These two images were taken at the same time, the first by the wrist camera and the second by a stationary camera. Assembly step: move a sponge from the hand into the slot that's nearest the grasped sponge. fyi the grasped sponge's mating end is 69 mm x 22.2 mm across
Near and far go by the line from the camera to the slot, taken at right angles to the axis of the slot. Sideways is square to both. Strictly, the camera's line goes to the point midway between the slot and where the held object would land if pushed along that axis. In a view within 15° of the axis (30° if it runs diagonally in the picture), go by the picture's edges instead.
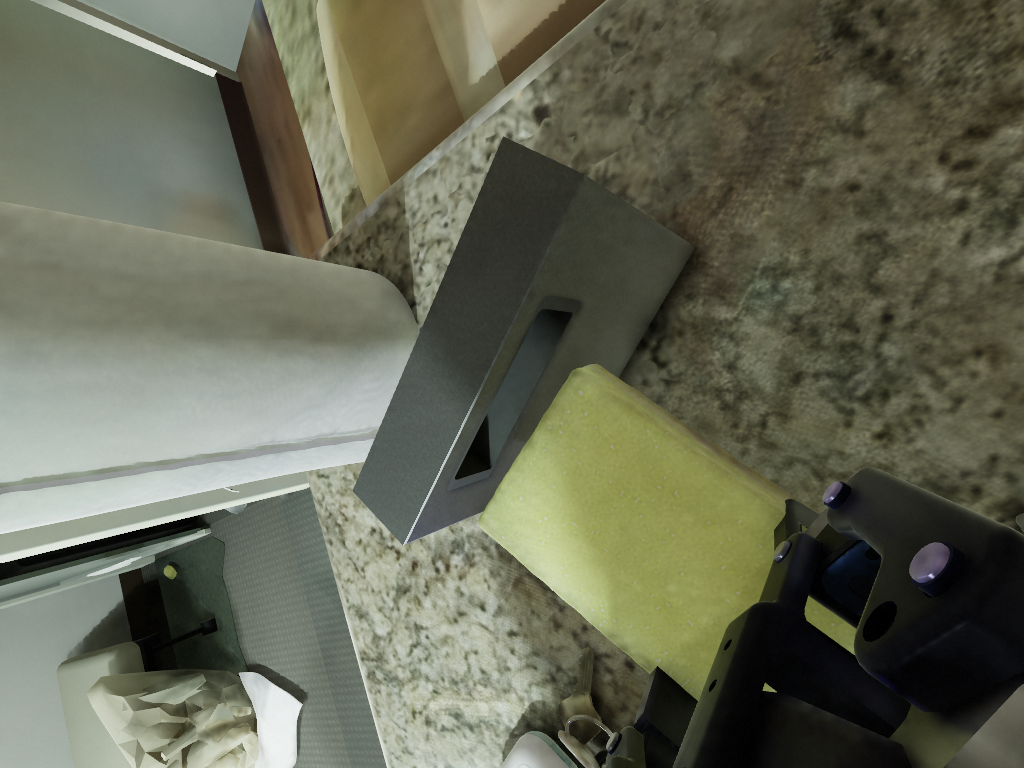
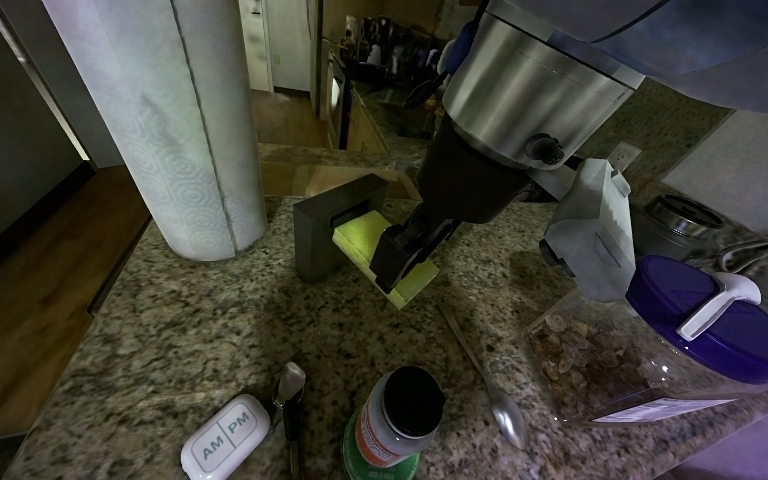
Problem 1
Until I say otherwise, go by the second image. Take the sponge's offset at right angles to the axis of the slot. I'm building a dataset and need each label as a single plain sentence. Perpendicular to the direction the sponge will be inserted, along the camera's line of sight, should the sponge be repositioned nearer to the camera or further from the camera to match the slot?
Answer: It should be repositioned further from the camera.
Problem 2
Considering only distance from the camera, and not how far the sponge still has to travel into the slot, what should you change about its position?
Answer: Move it farther from the camera
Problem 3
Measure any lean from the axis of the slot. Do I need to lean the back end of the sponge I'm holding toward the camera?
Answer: Yes.
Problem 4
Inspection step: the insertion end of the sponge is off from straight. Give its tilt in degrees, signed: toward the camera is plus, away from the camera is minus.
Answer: 4°
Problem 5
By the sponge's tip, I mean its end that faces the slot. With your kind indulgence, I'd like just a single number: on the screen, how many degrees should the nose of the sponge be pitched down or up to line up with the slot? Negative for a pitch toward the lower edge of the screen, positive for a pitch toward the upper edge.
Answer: -8°
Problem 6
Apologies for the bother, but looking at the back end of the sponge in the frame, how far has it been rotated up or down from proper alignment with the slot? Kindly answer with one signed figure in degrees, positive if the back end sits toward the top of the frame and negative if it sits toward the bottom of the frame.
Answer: -8°
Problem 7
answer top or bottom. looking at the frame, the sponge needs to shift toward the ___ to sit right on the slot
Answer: top
